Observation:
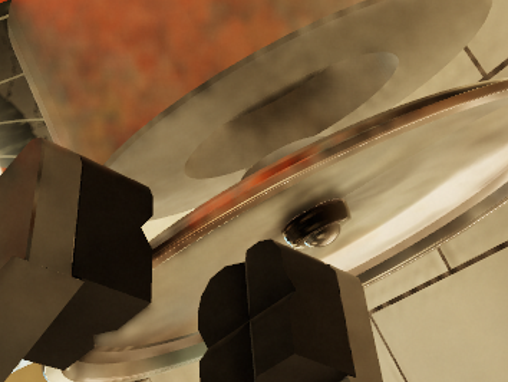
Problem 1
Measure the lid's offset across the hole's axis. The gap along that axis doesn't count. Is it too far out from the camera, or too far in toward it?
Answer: Too far in toward the camera, 2.5 mm.
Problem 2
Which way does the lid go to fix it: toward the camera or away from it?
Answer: Away from the camera, 2.5 mm.
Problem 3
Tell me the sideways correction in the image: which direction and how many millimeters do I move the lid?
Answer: Right, 4.5 mm
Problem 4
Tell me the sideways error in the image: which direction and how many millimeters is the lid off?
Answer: Left, 4.5 mm
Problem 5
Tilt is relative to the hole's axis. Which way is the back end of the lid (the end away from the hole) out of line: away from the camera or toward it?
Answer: Toward it
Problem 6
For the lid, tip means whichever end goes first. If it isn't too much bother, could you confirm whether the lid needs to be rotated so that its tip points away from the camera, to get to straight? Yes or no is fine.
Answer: No
